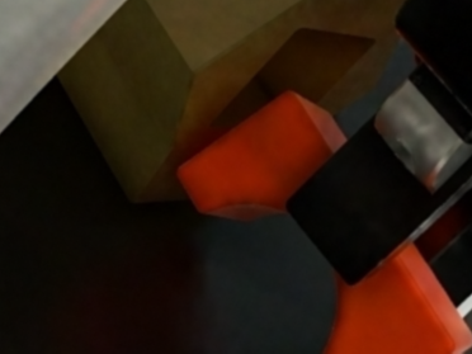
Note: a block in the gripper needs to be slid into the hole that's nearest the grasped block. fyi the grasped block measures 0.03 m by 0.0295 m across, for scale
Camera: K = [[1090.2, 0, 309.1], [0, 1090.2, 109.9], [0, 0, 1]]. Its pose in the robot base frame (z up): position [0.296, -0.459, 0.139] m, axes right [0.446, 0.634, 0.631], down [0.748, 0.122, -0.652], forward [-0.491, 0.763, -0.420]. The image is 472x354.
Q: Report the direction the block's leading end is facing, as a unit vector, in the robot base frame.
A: [-0.98, -0.21, 0.08]
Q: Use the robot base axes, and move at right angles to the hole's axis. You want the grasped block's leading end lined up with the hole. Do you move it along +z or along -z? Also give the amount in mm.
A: +z, 14.0 mm
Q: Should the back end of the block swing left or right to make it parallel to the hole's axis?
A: Right
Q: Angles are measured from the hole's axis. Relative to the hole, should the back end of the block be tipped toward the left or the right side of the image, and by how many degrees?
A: Toward the right side, 2 degrees
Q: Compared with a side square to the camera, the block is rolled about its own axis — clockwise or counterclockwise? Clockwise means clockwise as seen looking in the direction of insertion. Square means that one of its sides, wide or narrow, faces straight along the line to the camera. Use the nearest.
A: Counterclockwise
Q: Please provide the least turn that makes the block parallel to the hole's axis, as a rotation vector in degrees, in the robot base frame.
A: [1, -4, -5]
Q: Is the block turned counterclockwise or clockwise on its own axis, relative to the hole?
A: Clockwise
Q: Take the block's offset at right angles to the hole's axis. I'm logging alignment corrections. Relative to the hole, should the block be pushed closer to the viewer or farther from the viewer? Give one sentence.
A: It should be pushed closer to the viewer.
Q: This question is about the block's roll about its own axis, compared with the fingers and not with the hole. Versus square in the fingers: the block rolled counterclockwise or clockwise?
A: Clockwise
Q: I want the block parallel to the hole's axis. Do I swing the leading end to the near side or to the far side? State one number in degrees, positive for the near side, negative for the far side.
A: -6
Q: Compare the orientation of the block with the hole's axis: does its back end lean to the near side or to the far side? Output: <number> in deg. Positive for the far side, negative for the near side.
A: 6
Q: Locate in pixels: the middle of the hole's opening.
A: (295, 82)
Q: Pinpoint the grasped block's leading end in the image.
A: (253, 138)
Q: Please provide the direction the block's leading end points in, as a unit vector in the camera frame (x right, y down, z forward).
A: [-0.52, -0.81, 0.29]
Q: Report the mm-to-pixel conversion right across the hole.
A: 4.6
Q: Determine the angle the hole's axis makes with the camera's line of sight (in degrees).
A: 65 deg
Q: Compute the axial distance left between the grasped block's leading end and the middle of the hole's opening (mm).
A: 4.1 mm
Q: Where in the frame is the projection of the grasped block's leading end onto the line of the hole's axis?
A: (305, 96)
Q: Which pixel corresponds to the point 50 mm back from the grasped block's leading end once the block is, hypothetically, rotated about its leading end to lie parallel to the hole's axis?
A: (380, 331)
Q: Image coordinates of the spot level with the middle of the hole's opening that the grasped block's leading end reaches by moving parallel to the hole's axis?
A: (244, 123)
